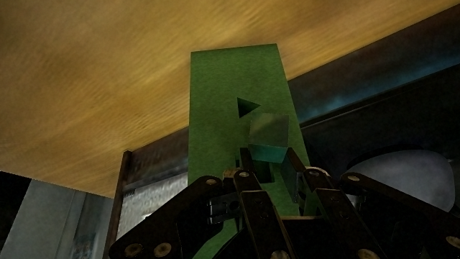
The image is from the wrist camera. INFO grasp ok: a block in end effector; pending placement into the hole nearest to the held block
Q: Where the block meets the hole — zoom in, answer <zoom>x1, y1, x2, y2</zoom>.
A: <zoom>200, 100, 310, 210</zoom>
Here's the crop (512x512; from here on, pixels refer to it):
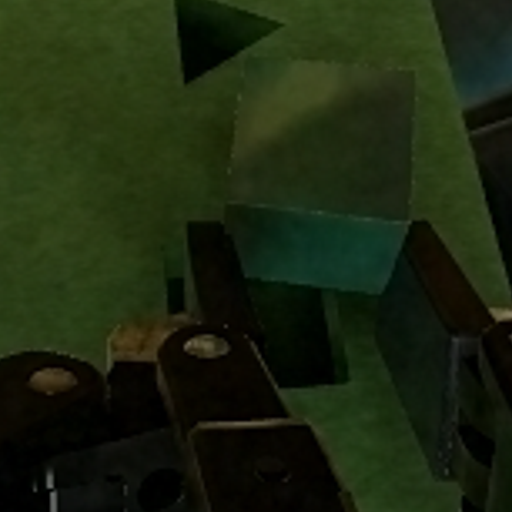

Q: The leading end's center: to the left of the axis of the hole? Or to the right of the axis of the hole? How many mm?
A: 7.6 mm right

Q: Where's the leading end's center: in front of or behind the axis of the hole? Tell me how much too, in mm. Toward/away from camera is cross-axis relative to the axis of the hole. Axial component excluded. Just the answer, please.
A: 13.2 mm behind

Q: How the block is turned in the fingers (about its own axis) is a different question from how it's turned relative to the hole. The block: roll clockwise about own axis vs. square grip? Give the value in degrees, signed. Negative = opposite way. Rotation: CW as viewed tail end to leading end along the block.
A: +10

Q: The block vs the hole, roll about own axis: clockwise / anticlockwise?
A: clockwise

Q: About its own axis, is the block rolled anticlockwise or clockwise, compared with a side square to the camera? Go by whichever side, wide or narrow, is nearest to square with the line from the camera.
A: anticlockwise
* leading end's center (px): (309,213)
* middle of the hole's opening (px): (252,309)
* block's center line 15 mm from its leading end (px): (317,169)
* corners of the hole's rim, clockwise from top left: (161,242), (322,227), (350,383), (176,399)
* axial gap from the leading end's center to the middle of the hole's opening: 11.0 mm
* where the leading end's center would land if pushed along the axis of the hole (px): (305,243)
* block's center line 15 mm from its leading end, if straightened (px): (316,167)
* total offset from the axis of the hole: 15.2 mm
